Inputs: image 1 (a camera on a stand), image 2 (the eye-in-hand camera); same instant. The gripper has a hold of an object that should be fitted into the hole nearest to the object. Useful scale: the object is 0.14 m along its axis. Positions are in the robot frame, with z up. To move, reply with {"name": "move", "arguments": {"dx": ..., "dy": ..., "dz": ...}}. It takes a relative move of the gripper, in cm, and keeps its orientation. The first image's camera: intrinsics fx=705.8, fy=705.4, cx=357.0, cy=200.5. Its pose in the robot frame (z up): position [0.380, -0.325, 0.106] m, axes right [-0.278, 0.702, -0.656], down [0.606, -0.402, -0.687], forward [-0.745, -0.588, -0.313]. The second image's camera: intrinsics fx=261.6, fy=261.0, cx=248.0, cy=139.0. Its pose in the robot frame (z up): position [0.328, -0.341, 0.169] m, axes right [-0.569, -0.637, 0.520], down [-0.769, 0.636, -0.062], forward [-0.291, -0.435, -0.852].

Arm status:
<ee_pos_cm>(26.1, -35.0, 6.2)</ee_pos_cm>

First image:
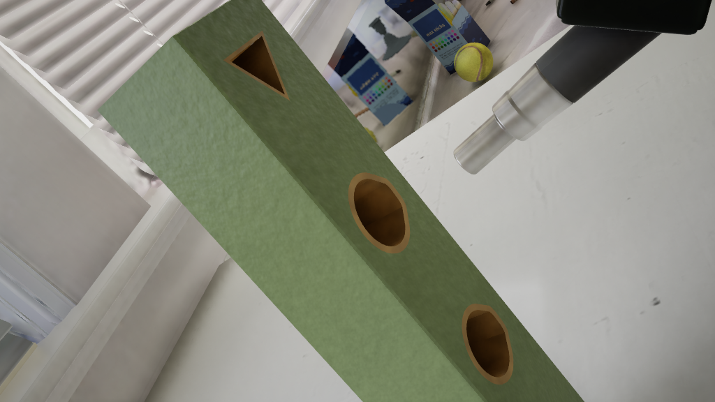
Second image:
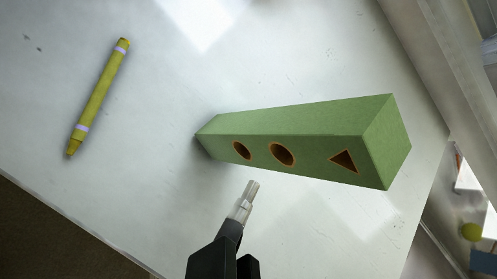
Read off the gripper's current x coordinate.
26.1 cm
